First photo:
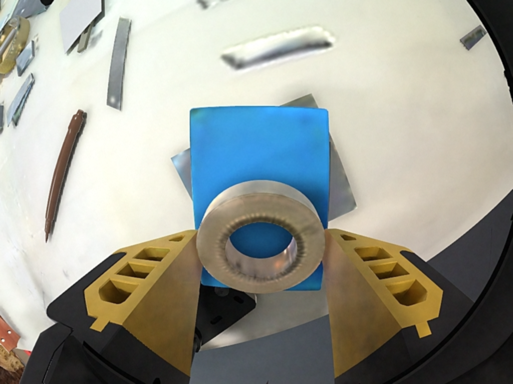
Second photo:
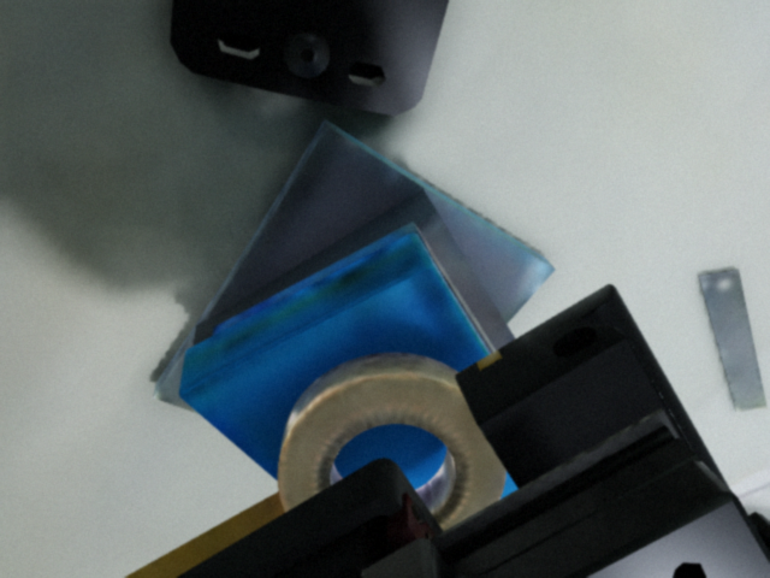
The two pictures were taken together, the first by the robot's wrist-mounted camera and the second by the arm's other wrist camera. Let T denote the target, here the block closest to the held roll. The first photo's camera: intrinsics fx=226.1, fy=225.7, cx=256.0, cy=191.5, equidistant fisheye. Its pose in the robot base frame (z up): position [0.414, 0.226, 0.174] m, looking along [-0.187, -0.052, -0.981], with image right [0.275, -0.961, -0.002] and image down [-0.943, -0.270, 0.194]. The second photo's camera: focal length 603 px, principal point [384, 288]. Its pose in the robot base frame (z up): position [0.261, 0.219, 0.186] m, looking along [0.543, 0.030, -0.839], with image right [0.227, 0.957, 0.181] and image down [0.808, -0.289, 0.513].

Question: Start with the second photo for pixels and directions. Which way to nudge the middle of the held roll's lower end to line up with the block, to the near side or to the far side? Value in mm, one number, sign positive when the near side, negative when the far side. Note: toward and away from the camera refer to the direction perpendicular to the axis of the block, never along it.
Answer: -8.9
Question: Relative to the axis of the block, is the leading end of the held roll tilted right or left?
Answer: right
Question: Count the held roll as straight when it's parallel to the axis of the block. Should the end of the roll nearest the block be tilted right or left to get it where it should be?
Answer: left
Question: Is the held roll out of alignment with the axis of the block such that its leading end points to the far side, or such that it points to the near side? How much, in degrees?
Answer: 13° to the far side
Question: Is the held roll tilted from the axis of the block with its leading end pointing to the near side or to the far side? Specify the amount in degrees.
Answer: 13° to the far side
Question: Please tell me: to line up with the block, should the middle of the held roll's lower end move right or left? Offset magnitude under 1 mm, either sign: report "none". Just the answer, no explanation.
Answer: right
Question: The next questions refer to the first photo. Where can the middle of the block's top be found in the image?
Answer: [262, 210]
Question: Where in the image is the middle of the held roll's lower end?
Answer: [261, 234]
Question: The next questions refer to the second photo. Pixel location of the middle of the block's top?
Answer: [397, 445]
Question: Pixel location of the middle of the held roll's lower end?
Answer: [389, 447]
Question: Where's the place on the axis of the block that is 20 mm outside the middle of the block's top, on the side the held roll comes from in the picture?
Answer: [414, 504]
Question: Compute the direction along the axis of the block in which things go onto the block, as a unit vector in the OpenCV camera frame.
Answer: [-0.18, -0.51, 0.84]
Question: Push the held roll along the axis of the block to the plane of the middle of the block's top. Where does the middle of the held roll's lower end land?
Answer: [383, 425]
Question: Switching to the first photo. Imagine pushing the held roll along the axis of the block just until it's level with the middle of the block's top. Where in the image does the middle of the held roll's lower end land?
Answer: [260, 228]
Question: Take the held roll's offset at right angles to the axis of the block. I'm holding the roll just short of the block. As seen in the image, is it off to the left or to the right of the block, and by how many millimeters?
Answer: To the left, 1.2 mm
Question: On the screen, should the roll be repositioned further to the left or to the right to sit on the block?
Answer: It should be repositioned further to the right.
